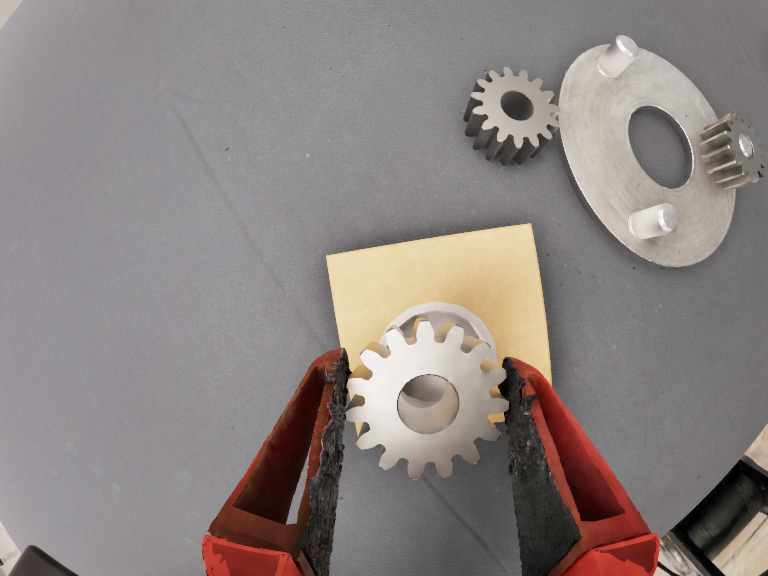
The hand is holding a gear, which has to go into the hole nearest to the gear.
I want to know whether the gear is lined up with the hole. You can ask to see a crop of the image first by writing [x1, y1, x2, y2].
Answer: [250, 210, 500, 460]
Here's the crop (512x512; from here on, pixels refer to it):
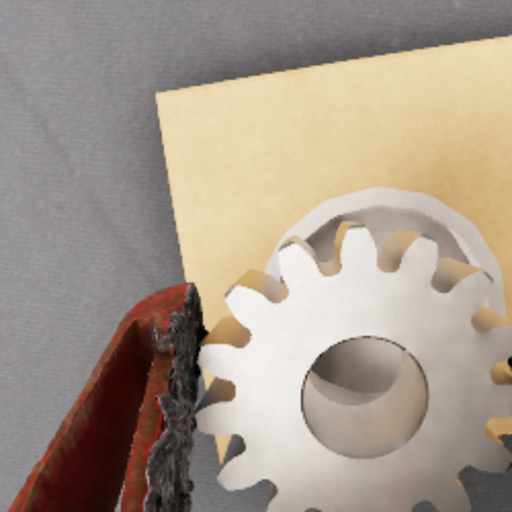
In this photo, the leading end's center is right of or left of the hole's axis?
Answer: left
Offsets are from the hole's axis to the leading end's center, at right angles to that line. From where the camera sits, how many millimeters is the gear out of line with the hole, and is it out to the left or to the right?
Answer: 7.3 mm, to the left
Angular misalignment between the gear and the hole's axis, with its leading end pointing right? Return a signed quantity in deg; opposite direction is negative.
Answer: -1
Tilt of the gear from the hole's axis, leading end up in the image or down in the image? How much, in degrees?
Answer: down, 5°
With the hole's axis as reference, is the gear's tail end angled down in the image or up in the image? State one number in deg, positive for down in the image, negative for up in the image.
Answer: -5
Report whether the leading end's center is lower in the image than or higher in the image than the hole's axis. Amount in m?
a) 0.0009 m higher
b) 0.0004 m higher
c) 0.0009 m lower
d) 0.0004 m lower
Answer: a
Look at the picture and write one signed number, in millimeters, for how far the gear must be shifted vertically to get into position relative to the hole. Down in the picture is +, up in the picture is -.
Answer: +0.9 mm
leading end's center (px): (353, 358)
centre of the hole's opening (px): (382, 314)
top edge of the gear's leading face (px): (354, 221)
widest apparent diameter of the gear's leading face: 270 px
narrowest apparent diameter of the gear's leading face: 261 px
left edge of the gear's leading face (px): (216, 356)
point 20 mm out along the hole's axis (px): (391, 339)
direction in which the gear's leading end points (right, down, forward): [0.05, 0.07, 1.00]
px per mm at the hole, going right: 4.9
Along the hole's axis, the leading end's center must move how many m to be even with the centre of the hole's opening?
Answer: Unclear when looking along the axis: roughly 0.0270 to 0.0430 m. A side view would help.
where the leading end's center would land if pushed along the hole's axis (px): (346, 310)
